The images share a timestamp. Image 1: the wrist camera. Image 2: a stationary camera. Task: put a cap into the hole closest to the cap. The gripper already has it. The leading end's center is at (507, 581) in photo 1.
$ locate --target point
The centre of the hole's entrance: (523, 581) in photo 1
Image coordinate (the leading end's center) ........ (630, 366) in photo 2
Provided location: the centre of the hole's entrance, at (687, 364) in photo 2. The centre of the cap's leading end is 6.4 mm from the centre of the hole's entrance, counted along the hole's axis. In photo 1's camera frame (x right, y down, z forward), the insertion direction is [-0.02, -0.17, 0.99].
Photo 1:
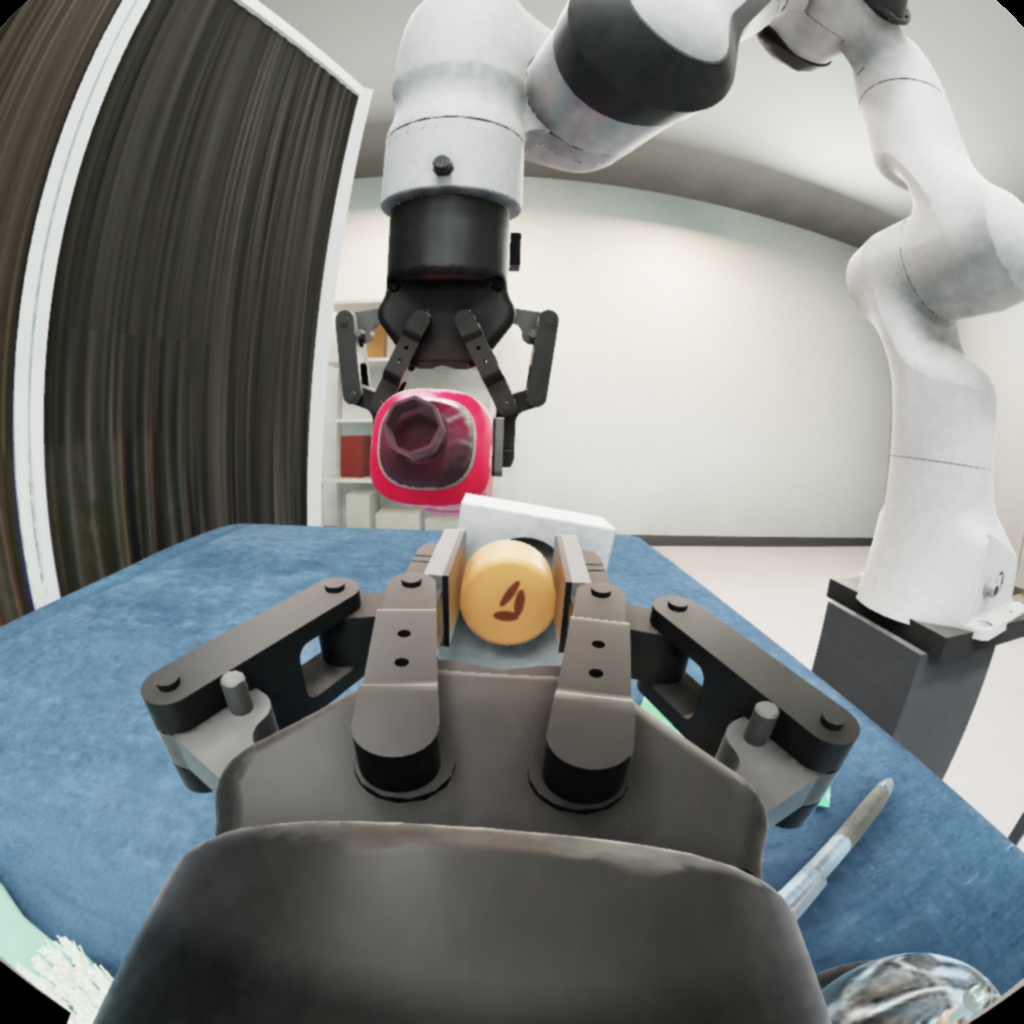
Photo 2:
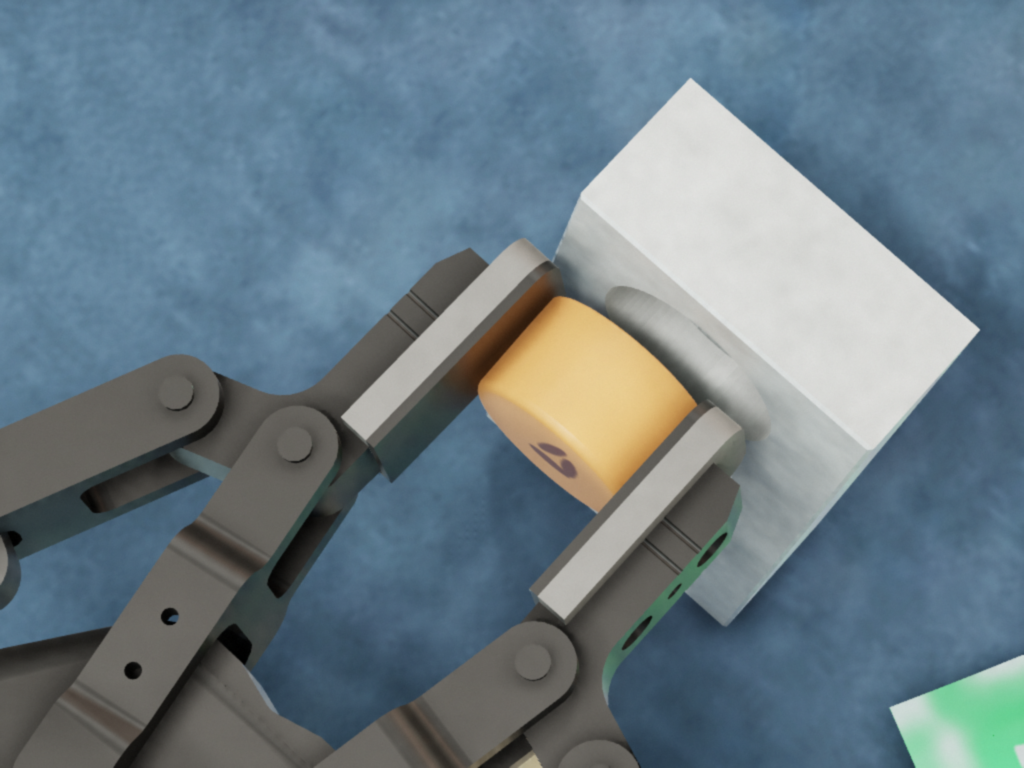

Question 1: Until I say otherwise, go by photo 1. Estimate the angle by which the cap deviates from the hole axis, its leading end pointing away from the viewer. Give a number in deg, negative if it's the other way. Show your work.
Leading end at (507, 581)
10 mm back along its center line: (507, 594)
If it were straight, that would be at (508, 591)
The difference has a component of 2.7 px away from the viewer
At about 2.95 px/mm, that's 2.7 / 2.95 = 0.9 mm
Its back end leans asin(0.9 / 10) = 5° that way, so its leading end points toward the viewer
Final answer: -5

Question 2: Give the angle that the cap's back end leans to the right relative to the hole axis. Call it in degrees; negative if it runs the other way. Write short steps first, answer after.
Leading end at (507, 581)
10 mm back along its center line: (507, 594)
If it were straight, that would be at (508, 591)
The difference has a component of 0.4 px to the left
At about 3.14 px/mm, that's 0.4 / 3.14 = 0.1 mm
Its back end leans asin(0.1 / 10) = 1° that way, so its leading end points to the right
Final answer: -1

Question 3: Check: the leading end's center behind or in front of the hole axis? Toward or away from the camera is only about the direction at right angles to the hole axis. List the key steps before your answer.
Photo 1: leading end at (507, 581), hole at (523, 581)
Photo 2: leading end at (630, 366), hole at (687, 364)
Let g be the gap along the axis, d the offset away from photo 1's camera, and s the offset to the right in photo 1
s ≈ -5.4 mm
In photo 1 it looks -0.6 mm out along the axis: 0.31 g + 0.95 d + 0.05 s = -0.6
In photo 2 it looks 5.9 mm out along the axis: 0.95 g + 0.3 d - 0.11 s = 5.9
Solving: g = 6.3 mm, d = -2.4 mm
Final answer: in front
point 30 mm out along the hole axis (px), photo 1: (527, 612)
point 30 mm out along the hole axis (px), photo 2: (554, 508)
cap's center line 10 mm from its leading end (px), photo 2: (586, 416)
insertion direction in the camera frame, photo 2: [0.66, -0.70, 0.29]
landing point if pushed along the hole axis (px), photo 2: (658, 336)
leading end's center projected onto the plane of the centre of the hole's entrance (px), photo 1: (507, 576)

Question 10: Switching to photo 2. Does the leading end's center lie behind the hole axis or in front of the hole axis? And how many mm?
0.5 mm in front
